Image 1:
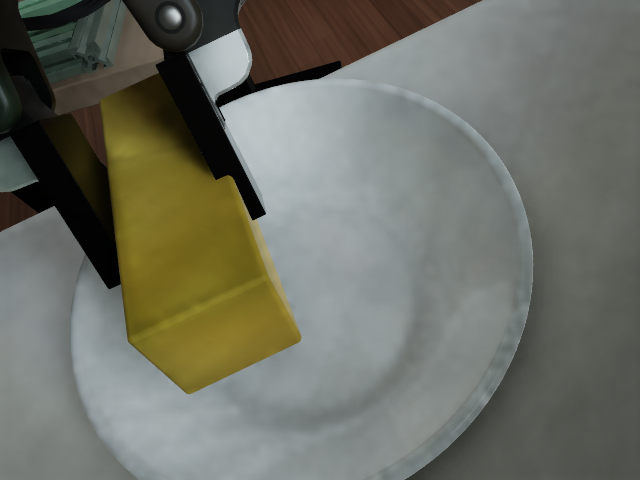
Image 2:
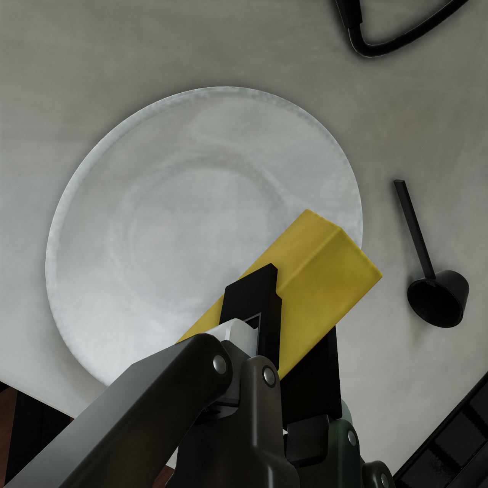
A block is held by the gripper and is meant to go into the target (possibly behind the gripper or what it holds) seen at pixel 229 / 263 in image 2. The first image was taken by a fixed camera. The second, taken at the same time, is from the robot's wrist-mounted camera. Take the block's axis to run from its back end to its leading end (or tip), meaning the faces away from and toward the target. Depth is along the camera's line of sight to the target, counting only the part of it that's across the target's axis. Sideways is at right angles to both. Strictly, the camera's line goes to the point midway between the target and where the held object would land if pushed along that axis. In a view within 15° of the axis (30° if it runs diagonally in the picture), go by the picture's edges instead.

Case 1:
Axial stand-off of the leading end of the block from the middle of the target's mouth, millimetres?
12.5 mm
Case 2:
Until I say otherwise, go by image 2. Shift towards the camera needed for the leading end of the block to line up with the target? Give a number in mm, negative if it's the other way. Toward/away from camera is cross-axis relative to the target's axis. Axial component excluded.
14.7
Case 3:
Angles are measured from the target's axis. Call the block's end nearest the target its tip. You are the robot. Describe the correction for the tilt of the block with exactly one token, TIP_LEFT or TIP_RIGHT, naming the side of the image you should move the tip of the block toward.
TIP_LEFT
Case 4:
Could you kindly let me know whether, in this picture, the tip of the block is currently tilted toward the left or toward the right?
The tip is tilted toward the right.
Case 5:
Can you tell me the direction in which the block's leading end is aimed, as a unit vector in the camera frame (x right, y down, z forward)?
[-0.31, -0.33, 0.89]
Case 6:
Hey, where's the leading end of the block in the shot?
[254, 304]
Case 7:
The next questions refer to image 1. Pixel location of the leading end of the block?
[208, 238]
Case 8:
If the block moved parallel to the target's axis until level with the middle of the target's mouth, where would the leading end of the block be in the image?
[228, 260]
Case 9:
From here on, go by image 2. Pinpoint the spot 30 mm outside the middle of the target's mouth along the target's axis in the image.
[259, 294]
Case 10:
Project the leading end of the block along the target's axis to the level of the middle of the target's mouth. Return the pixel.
[242, 291]
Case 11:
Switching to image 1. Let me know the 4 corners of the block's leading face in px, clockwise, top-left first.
[143, 165], [223, 129], [304, 343], [187, 397]
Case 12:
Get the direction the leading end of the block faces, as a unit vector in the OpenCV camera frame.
[0.25, 0.58, 0.78]
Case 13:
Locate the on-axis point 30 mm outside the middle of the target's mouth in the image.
[234, 189]
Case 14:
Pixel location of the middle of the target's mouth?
[277, 251]
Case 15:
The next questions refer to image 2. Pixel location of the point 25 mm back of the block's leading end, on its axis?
[278, 338]
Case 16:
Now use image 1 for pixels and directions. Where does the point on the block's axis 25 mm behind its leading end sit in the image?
[164, 176]
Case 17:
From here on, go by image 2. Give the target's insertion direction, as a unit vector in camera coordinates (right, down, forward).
[-0.38, -0.31, 0.87]
